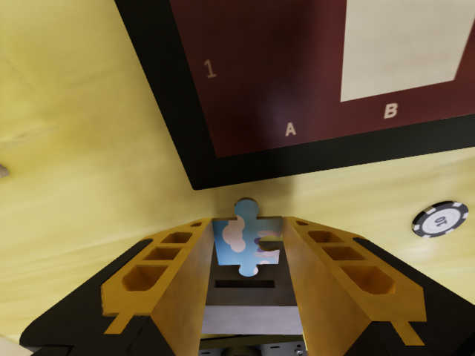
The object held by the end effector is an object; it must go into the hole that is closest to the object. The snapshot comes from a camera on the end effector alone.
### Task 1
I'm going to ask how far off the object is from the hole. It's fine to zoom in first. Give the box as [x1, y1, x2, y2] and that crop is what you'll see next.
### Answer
[180, 180, 310, 310]
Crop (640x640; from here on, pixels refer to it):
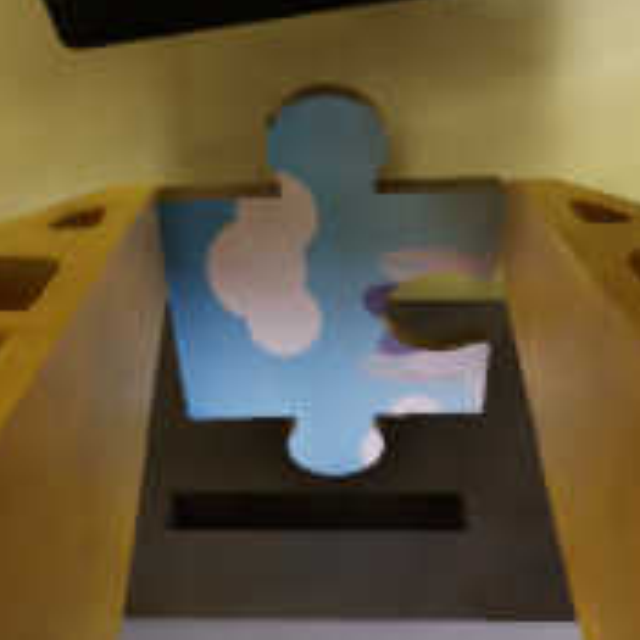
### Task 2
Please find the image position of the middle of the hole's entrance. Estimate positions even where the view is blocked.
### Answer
(315, 511)
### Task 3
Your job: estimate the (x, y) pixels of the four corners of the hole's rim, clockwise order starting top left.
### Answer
(170, 491), (460, 492), (468, 531), (165, 530)
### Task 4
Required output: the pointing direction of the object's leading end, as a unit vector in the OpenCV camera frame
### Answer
[0.05, 0.88, 0.46]
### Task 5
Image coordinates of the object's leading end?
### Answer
(336, 466)
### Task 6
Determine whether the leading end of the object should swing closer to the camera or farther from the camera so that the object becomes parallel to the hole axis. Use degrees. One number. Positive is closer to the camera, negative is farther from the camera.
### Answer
+0.6
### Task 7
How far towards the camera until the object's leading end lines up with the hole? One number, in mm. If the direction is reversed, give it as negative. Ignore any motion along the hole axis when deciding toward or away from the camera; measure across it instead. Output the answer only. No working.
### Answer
+4.0
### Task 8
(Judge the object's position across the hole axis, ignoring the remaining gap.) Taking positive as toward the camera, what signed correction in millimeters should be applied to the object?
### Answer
+4.0 mm
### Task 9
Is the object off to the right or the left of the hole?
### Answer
It's off to the right.
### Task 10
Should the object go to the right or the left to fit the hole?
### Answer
It should go to the left.
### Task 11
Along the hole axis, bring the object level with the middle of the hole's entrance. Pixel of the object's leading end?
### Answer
(335, 485)
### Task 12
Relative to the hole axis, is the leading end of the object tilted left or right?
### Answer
right
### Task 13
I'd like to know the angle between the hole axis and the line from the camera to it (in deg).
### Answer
28.7°
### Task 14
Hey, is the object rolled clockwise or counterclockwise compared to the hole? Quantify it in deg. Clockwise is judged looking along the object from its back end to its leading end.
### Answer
counterclockwise, 0.1°
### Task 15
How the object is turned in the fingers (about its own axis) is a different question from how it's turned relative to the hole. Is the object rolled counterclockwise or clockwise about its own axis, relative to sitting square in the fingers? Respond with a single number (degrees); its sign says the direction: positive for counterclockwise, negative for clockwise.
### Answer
+0.5
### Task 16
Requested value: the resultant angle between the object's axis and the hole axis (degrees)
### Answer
2.2°
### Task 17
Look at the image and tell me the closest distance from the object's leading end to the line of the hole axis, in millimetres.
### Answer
5.0 mm
